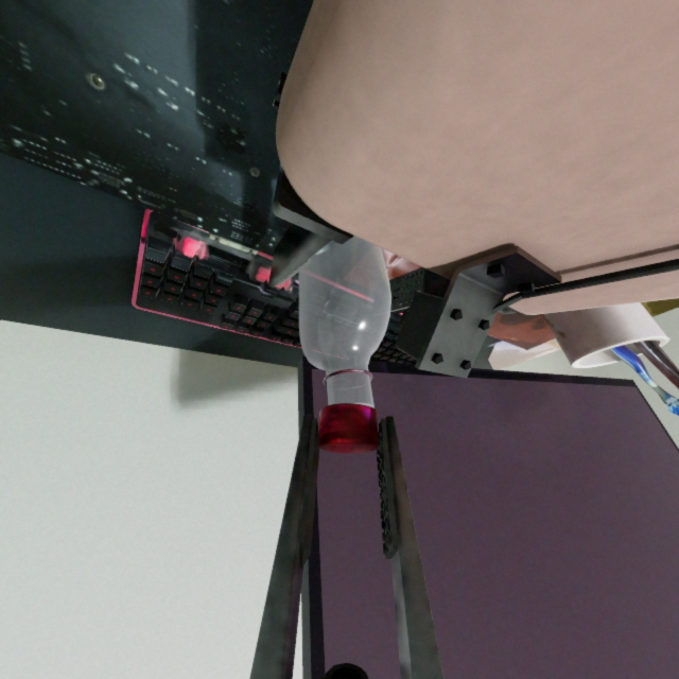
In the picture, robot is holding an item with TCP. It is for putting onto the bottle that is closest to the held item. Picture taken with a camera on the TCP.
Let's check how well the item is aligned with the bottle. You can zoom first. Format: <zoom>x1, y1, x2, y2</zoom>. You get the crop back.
<zoom>290, 360, 400, 470</zoom>
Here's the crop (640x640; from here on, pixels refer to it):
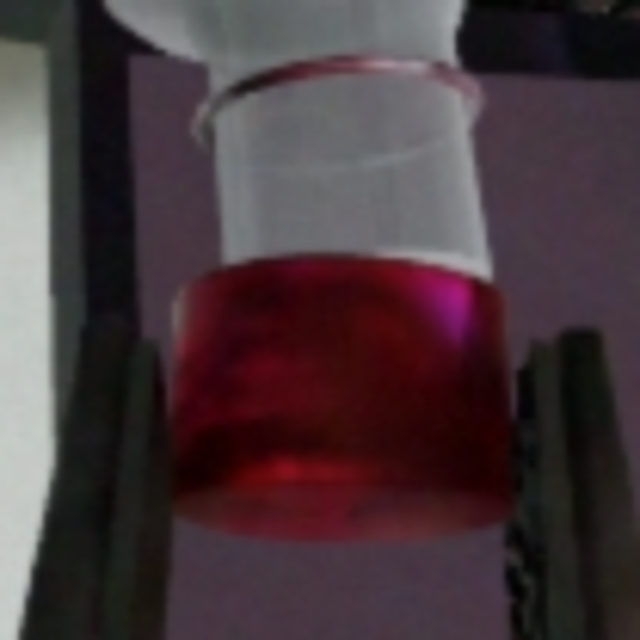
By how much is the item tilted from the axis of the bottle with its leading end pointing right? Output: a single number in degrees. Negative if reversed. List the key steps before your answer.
Leading end at [339, 306]
10 mm back along its center line: [339, 420]
If it were straight, that would be at [352, 421]
The difference has a component of 12.1 px left
At about 11.46 px/mm, that's 12.1 / 11.46 = 1.1 mm
Its tail end leans asin(1.1 / 10) = 6° that way, so its leading end points right
Answer: +6
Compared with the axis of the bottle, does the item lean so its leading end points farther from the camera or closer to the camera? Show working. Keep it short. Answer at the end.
If it were straight, the item would be seen about 76° from end-on
It's seen about 74° from end-on
Its tail end leans 76 - 74 = 2° closer to the camera, so its leading end points farther from the camera
Answer: Farther
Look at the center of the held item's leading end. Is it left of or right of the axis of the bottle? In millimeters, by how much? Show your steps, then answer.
Leading end at [339, 306], bottle at [359, 290]
Gap along the axis ≈ 2.6 mm
Pushed straight on, it lands at [336, 277]
Its miss has a component of 21.4 px left
Scale that way ≈ 10.77 px/mm
Offset = 21.4 / 10.77 = 2.0 mm
Answer: Left, 2.0 mm
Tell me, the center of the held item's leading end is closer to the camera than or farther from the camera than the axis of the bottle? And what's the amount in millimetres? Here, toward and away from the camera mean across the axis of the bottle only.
Hard to tell from this view: probably between 14.0 mm closer and 4.0 mm closer. I'd look again from closer, or from another side.
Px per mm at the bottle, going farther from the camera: 2.8
